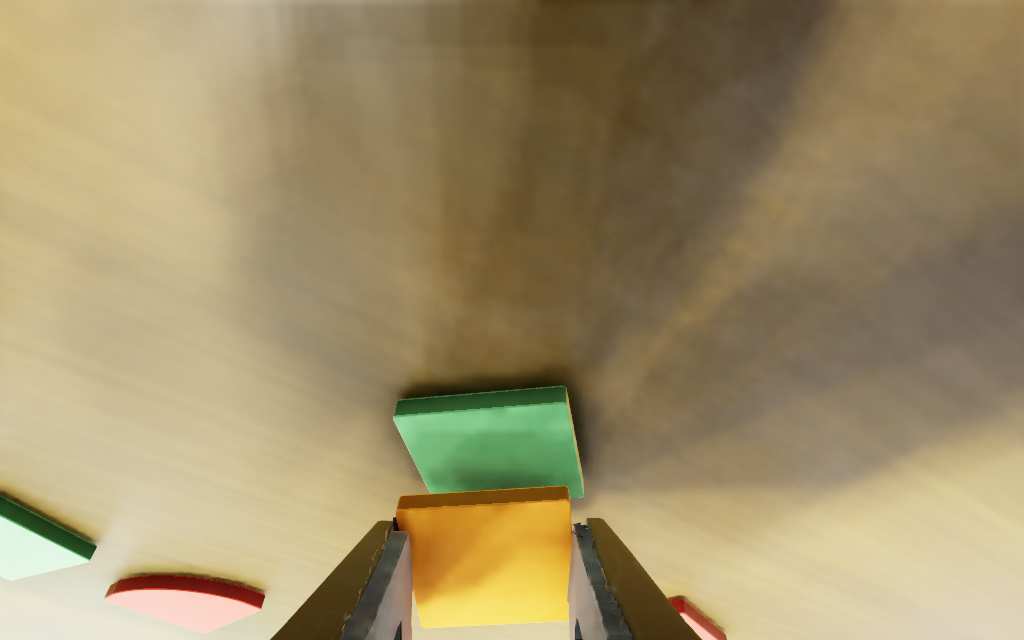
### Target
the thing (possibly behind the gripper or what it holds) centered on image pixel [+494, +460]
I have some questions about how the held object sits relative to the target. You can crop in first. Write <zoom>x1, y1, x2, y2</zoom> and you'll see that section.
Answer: <zoom>330, 290, 640, 600</zoom>
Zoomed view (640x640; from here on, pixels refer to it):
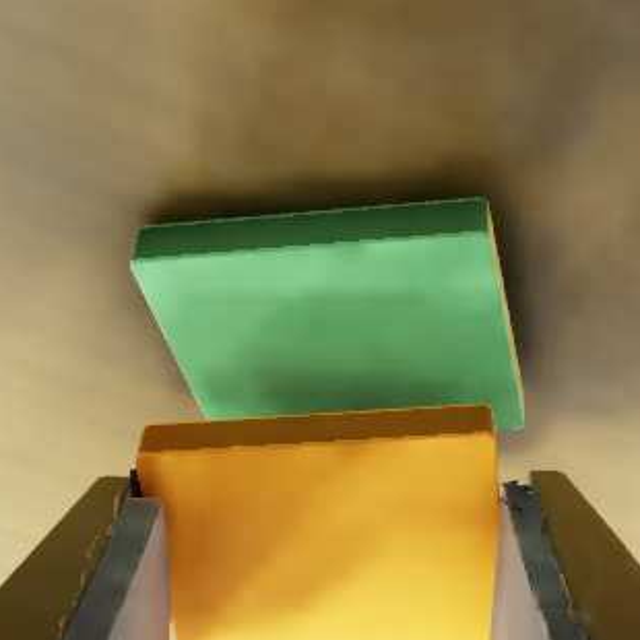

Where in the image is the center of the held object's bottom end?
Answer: (333, 540)

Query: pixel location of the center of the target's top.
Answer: (339, 352)

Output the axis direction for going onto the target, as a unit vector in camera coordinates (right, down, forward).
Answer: [0.04, -0.70, 0.71]

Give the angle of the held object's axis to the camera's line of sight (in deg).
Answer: 47

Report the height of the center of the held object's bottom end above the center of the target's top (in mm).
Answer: 9

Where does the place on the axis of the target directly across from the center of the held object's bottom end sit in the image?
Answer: (332, 465)

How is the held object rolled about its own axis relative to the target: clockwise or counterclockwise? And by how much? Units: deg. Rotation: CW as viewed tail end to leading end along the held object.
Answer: 5 degrees clockwise

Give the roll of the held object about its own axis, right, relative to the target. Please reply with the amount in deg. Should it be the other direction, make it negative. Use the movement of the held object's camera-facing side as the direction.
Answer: +5

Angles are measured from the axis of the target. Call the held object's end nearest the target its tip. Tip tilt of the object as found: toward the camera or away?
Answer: As found, the tip is tilted 18° away from the camera.

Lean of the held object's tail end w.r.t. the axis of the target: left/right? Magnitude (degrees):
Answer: 0 degrees

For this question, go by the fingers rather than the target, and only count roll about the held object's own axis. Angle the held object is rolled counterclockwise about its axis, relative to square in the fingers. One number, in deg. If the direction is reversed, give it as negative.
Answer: +6

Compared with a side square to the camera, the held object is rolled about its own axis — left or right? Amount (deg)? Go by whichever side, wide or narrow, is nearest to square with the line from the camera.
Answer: 8 degrees left

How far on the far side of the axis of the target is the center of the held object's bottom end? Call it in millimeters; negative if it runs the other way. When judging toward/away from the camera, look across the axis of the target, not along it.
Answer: +11
